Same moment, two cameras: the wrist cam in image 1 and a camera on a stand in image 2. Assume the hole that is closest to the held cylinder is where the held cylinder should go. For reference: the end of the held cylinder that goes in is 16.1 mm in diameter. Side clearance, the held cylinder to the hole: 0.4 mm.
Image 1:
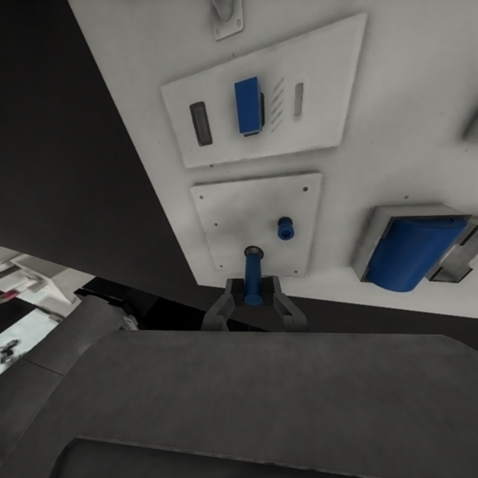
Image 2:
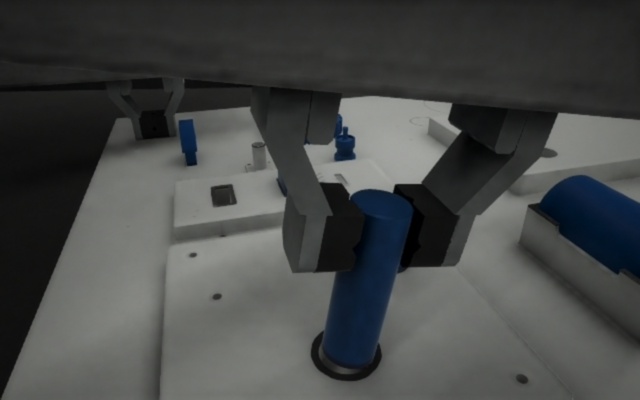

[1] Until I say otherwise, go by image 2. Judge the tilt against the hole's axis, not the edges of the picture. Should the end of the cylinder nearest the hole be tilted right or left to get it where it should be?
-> right
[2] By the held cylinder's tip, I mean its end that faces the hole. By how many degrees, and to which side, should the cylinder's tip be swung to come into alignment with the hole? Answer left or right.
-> 9 degrees, right
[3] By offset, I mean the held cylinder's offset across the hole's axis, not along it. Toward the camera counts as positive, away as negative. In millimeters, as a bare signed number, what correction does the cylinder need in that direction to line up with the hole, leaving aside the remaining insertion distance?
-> -3
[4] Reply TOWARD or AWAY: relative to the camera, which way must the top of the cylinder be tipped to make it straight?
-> TOWARD
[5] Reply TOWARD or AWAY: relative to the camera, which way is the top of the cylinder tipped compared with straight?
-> AWAY
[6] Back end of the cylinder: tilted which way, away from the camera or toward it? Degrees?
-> Away from the camera, 3°
